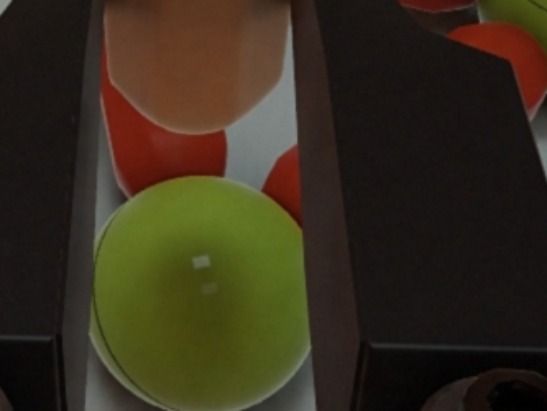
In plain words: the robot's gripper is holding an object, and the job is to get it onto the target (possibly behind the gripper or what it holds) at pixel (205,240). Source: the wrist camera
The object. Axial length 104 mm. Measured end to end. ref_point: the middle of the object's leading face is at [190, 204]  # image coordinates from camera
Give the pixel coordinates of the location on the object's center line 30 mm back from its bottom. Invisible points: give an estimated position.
[193, 66]

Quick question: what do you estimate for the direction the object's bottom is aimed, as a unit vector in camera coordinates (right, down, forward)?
[0.08, 0.53, 0.84]

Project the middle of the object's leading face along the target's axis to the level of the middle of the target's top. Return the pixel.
[187, 263]

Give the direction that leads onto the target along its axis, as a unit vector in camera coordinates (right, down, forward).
[0.07, 0.53, 0.85]

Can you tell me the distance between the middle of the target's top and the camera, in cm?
18.2 cm

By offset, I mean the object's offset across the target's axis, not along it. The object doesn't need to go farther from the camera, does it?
Yes, it does.

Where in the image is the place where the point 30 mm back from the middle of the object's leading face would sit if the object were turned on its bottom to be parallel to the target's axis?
[197, 66]

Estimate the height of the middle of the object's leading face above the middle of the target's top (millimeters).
16.3 mm
